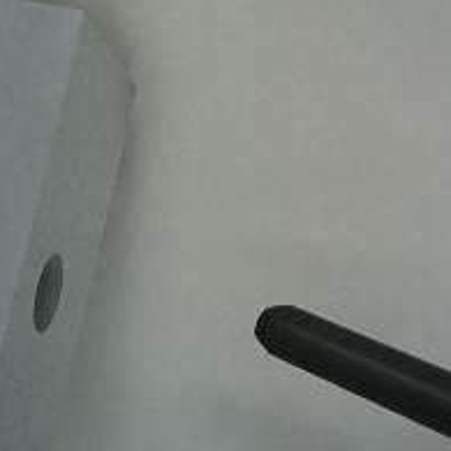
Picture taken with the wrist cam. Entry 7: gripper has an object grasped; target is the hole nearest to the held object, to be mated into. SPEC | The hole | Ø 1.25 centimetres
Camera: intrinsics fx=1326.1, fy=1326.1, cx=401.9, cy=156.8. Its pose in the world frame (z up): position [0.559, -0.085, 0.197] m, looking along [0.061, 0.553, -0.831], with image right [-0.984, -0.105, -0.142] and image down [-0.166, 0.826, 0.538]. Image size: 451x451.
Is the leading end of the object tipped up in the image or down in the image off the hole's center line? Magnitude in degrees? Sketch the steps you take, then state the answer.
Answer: Leading end at [258, 319]
20 mm back along its center line: [376, 371]
If it were straight, that would be at [386, 342]
The difference has a component of 30.6 px down in the image
At about 6.66 px/mm, that's 30.6 / 6.66 = 4.6 mm
Its back end leans asin(4.6 / 20) = 13° that way, so its leading end points up in the image
Final answer: up, 13°
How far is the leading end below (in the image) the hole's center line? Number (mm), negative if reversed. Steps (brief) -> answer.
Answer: Leading end at [258, 319], hole at [48, 293]
Gap along the axis ≈ 33.0 mm
Pushed straight in, it lands at [50, 282]
Its miss has a component of 10.5 px up in the image
Scale that way ≈ 6.52 px/mm
Offset = 10.5 / 6.52 = 1.6 mm
Final answer: -1.6
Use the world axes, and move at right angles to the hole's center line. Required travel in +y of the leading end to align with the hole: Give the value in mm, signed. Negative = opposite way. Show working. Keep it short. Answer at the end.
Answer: Move down in the image ≈ 1.6 mm, along [0.00, 0.75, 0.67]
Move away from the camera ≈ 0.1 mm, along [0.00, 0.67, -0.75]
y: 1.6 × 0.75 + 0.1 × 0.67 = 1.3 mm
Final answer: 1.3
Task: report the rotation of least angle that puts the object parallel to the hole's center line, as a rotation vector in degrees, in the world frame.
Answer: [0, -13, 6]
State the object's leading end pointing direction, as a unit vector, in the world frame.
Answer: [0.97, -0.11, -0.22]
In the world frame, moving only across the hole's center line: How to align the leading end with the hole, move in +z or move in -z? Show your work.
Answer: Move down in the image ≈ 1.6 mm, along [0.00, 0.75, 0.67]
Move away from the camera ≈ 0.1 mm, along [0.00, 0.67, -0.75]
z: 1.6 × 0.67 + 0.1 × -0.75 = 1.0 mm
Final answer: +z
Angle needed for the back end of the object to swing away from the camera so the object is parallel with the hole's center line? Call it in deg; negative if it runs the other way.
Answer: 5
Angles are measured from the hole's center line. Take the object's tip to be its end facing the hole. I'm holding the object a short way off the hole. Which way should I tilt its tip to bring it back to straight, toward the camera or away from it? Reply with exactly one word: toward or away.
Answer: toward
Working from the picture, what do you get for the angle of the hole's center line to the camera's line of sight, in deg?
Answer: 73°
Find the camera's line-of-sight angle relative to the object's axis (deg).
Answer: 76°
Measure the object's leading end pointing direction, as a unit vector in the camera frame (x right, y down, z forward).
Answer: [-0.91, -0.37, 0.18]
